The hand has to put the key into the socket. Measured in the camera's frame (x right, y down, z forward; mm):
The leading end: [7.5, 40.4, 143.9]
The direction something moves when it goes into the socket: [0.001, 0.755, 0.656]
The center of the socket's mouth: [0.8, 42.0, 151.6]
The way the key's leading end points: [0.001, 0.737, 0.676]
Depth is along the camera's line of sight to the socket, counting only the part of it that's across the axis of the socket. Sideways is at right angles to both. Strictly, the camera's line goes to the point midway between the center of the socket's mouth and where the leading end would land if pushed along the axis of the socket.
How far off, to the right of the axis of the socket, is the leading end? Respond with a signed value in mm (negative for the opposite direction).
+6.9
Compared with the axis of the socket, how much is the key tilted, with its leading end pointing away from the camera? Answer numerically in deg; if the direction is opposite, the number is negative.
+2
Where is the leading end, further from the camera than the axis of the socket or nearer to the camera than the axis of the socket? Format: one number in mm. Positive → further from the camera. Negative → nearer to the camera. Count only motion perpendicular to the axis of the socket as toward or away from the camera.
-4.4
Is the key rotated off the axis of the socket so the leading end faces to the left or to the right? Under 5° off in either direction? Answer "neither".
neither
